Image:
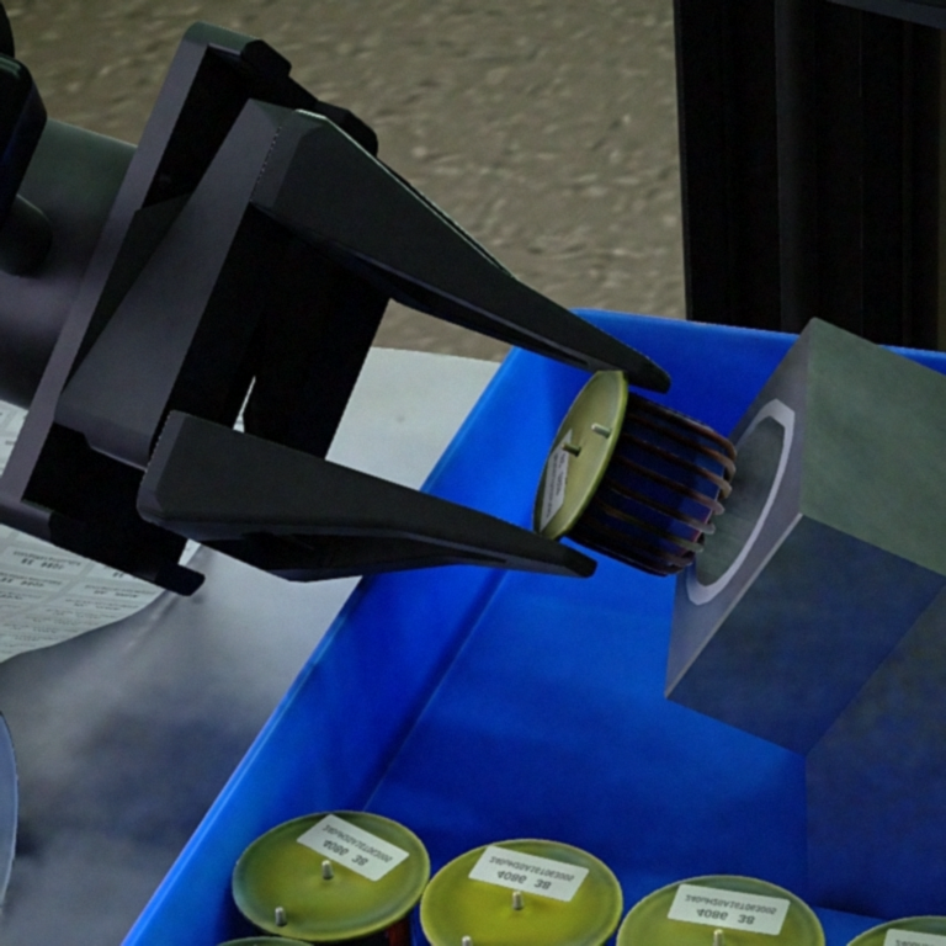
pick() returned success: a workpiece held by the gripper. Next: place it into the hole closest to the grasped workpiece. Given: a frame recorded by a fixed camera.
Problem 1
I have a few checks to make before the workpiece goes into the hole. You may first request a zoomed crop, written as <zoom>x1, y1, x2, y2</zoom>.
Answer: <zoom>500, 390, 890, 780</zoom>
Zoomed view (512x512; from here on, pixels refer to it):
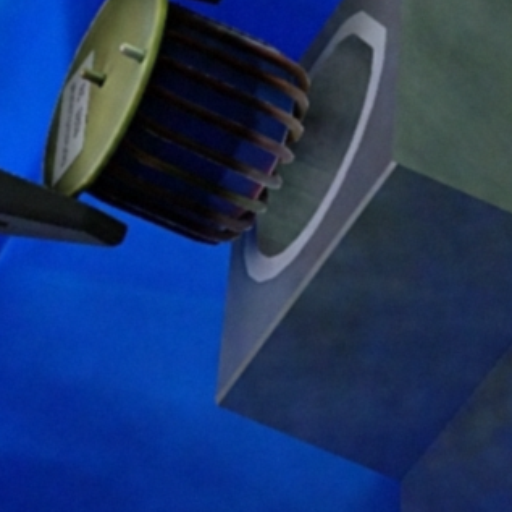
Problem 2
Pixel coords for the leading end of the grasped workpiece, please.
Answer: [266, 152]
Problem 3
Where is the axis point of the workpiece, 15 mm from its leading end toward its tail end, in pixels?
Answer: [172, 113]
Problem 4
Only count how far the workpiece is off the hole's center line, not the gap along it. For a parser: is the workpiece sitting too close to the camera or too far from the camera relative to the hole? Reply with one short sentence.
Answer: It is too far from the camera.
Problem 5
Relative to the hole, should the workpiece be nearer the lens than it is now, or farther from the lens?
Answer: Nearer
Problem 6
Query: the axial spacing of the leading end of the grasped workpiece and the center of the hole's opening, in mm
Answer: 2.1
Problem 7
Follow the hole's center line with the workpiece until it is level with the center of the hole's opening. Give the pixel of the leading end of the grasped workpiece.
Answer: [279, 158]
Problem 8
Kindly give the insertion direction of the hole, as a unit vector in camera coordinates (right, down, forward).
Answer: [0.90, 0.38, 0.19]
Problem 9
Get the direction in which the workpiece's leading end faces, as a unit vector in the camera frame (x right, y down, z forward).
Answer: [0.89, 0.38, 0.25]
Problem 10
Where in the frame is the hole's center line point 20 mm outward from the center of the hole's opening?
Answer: [184, 85]
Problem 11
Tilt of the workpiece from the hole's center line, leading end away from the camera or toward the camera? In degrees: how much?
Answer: 3.4 degrees away
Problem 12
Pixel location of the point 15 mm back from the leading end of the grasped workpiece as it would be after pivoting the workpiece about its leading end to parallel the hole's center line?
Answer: [171, 112]
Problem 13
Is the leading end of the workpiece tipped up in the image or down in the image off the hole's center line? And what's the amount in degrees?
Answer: 0.2 degrees up
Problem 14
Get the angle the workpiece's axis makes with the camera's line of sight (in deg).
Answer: 71.4
